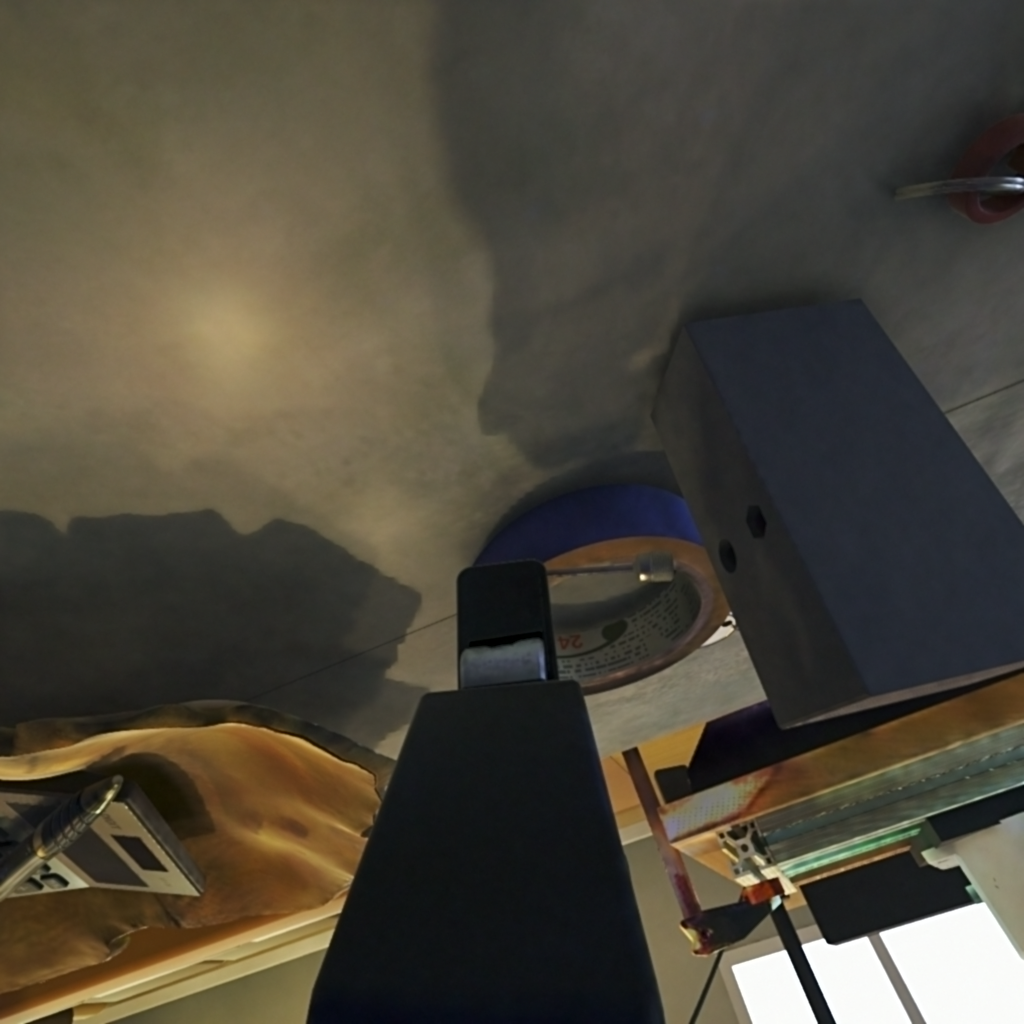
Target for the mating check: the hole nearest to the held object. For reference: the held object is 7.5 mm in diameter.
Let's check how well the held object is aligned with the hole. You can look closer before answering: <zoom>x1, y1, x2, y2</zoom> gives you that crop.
<zoom>530, 420, 760, 650</zoom>
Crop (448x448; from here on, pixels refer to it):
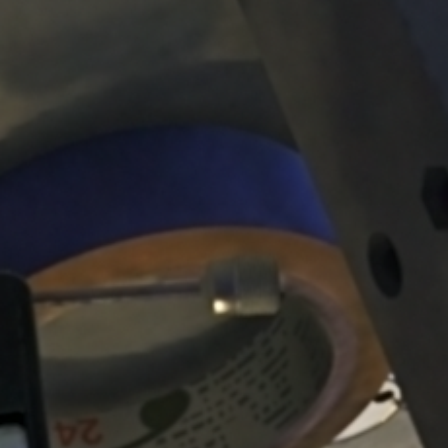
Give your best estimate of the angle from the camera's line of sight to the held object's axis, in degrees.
80°
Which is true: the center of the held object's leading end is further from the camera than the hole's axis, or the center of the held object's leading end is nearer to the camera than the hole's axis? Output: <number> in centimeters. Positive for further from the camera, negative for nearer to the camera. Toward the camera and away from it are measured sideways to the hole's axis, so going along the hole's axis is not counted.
0.53
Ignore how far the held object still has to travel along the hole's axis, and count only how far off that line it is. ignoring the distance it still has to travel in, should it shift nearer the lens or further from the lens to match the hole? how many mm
nearer the lens, 5.3 mm
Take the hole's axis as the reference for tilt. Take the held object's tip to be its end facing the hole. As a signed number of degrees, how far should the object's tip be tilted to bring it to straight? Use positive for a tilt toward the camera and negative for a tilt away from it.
-11°
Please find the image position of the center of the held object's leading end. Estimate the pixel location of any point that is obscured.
(275, 283)
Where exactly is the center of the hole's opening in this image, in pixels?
(384, 265)
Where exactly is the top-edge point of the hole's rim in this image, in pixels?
(376, 231)
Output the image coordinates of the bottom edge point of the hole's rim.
(393, 299)
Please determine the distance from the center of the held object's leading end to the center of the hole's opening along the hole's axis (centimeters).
1.21 cm
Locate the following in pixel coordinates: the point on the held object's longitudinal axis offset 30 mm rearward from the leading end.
(37, 299)
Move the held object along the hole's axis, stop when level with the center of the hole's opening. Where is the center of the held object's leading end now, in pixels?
(364, 265)
